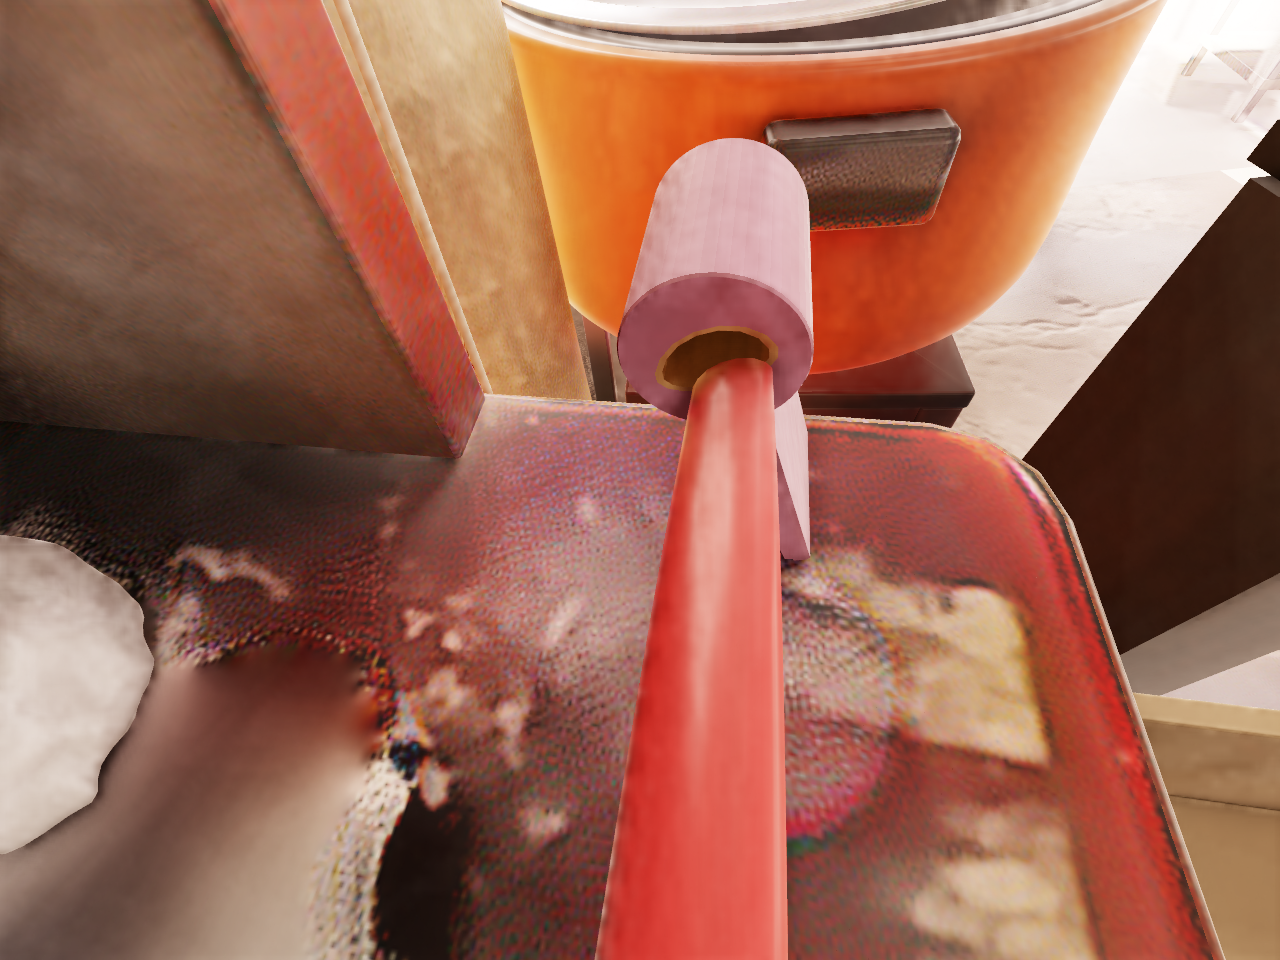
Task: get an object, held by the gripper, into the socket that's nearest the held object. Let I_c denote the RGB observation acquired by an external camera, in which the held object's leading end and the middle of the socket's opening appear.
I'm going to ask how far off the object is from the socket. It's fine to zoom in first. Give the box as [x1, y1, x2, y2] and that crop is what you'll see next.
[510, 200, 960, 650]
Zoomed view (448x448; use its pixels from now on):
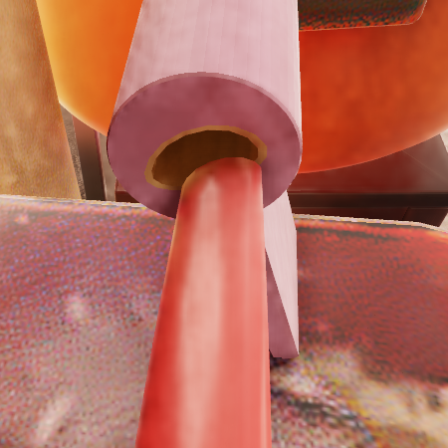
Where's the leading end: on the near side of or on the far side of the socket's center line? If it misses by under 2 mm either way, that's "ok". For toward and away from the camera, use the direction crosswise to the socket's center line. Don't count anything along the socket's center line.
ok
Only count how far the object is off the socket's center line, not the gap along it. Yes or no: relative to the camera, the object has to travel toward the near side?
Yes
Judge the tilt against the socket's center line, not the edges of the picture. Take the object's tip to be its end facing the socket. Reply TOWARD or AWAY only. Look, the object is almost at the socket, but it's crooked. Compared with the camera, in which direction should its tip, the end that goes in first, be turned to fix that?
TOWARD
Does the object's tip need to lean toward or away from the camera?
It needs to lean toward the camera.
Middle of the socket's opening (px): (201, 159)
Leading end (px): (219, 173)
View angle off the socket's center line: 42°
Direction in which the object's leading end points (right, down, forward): [0.16, -0.71, 0.69]
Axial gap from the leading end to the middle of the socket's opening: 1.9 mm
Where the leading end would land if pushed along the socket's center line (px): (220, 166)
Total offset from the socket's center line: 3.7 mm
